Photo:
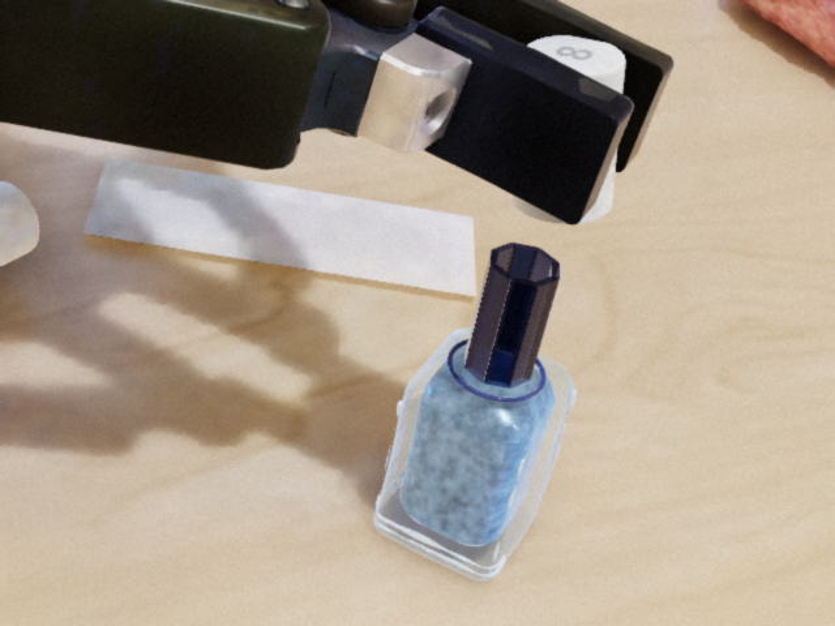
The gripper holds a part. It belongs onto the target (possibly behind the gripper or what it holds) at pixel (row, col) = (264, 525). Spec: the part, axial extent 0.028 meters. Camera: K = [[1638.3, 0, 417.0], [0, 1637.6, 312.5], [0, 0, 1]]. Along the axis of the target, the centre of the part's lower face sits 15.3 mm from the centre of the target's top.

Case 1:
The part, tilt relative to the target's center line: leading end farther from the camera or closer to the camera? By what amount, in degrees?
3° closer
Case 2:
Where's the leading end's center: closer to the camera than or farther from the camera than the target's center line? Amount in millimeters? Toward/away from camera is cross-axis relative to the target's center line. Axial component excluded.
1 mm closer
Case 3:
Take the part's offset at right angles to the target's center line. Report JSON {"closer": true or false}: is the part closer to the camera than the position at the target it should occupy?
{"closer": true}
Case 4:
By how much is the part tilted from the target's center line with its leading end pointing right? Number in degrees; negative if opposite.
9
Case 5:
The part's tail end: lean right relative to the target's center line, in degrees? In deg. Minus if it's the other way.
-9
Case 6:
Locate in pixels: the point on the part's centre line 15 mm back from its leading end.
(568, 122)
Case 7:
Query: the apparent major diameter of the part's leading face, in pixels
102
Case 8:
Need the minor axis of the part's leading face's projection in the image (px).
46
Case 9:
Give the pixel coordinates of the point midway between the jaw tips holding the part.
(628, 135)
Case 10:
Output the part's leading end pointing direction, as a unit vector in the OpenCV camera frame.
[-0.04, 0.85, 0.52]
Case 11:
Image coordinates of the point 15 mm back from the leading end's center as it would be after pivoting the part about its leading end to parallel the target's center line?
(581, 126)
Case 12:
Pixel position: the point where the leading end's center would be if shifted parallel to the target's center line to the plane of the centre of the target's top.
(541, 271)
